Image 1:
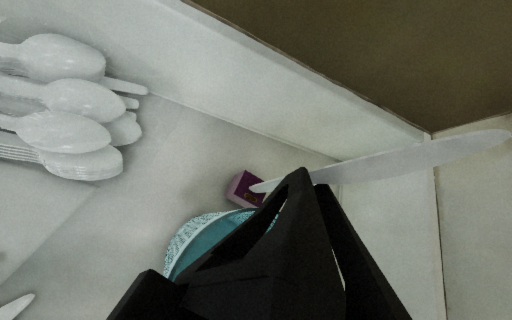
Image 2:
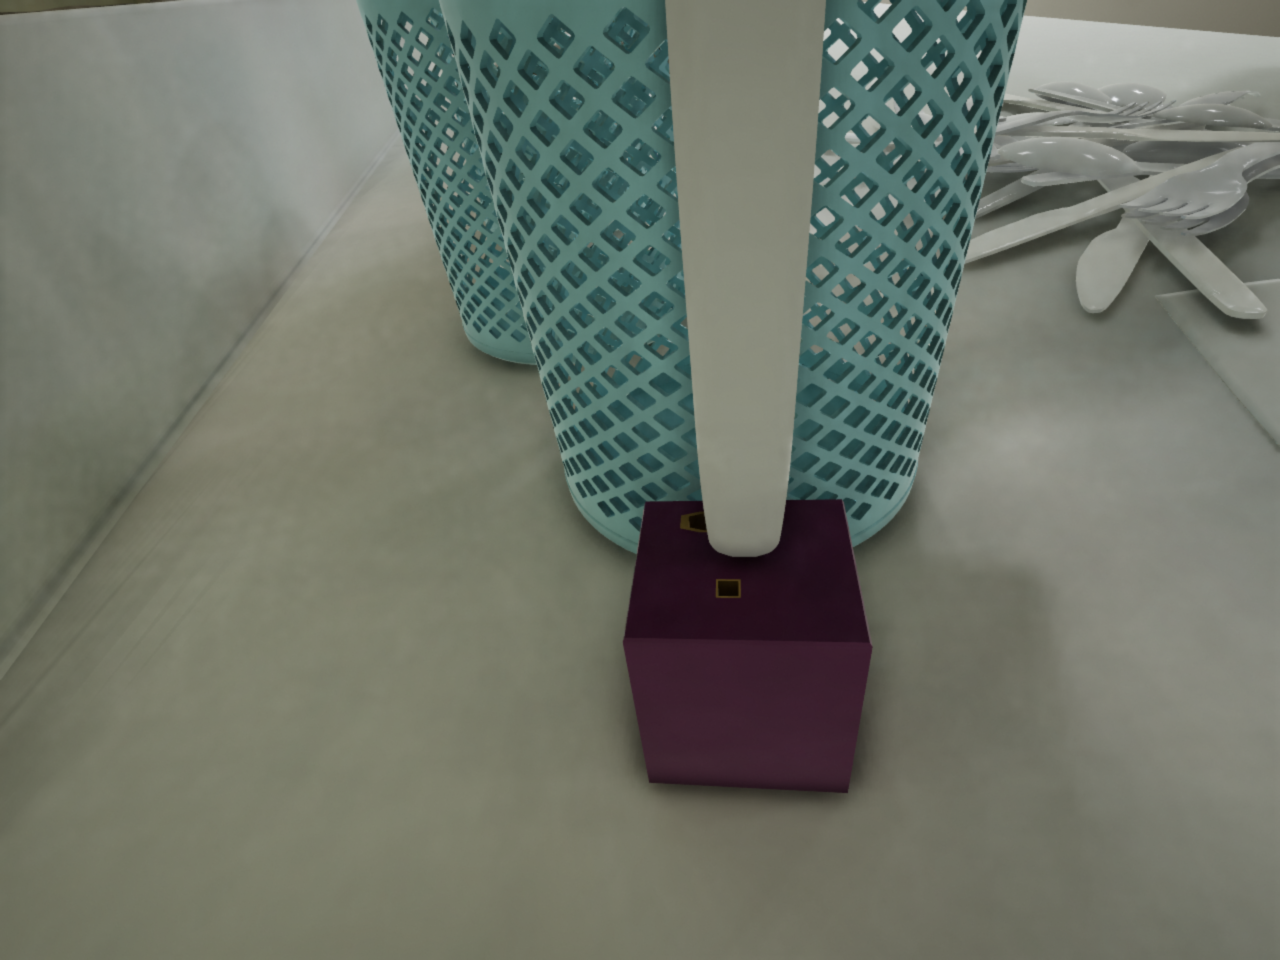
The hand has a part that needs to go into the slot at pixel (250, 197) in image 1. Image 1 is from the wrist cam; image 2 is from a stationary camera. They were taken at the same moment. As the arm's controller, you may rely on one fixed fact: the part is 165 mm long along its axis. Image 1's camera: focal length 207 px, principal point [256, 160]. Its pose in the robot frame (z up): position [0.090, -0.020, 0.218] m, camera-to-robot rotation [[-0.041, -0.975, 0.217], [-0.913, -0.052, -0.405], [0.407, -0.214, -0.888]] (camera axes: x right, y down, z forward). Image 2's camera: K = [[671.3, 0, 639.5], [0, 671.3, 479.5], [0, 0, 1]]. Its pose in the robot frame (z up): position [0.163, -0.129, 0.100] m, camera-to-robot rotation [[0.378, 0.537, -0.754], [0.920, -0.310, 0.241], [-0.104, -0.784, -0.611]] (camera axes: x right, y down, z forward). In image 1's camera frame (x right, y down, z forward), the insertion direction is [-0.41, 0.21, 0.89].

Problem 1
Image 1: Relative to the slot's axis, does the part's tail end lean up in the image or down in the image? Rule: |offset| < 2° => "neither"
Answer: neither
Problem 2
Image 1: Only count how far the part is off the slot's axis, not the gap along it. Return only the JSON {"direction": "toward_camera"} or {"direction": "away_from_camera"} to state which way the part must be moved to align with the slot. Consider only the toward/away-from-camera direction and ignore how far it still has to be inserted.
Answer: {"direction": "toward_camera"}
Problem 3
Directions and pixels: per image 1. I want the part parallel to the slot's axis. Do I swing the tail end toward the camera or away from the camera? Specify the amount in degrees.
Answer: 0°
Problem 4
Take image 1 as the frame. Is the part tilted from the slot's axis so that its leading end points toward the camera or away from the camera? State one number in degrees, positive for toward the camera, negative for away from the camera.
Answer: 0
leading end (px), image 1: [252, 190]
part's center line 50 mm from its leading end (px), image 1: [278, 185]
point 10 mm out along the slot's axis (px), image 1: [254, 197]
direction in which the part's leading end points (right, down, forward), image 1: [-0.40, 0.20, 0.89]
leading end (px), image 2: [744, 552]
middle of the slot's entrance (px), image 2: [728, 521]
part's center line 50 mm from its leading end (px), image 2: [738, 148]
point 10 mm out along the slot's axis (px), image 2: [726, 466]
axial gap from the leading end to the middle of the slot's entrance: 0.6 mm
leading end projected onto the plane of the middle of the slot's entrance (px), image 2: [744, 555]
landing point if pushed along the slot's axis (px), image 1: [251, 190]
